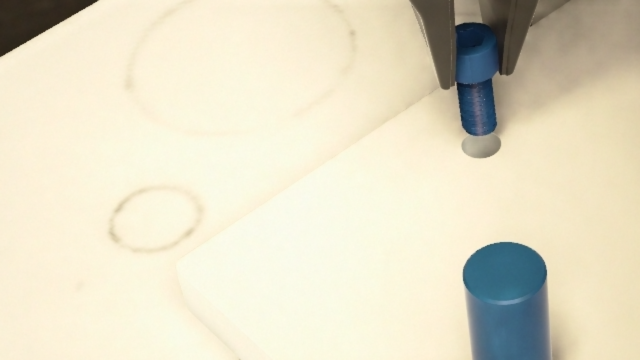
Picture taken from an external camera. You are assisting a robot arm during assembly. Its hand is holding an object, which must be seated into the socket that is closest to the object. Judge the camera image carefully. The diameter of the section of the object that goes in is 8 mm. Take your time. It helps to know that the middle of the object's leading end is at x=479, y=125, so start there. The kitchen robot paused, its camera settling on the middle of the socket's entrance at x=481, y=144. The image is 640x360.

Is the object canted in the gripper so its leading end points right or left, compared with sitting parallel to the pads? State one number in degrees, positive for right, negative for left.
3
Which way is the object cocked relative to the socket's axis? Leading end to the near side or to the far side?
Near side
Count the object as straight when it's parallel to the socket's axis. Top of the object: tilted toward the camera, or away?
Away
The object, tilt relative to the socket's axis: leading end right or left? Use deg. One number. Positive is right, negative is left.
1
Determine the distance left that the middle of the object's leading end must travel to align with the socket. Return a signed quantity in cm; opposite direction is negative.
0.0
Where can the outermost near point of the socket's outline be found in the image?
x=482, y=157
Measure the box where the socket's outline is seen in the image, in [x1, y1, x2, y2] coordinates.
[461, 130, 500, 157]
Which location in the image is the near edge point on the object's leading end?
x=480, y=136
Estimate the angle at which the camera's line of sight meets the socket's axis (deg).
46°
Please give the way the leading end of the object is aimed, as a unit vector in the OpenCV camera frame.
[0.16, 0.75, 0.65]
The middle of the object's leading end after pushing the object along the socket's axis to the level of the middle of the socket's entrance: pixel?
x=481, y=145
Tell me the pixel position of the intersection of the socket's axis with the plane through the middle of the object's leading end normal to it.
x=479, y=124
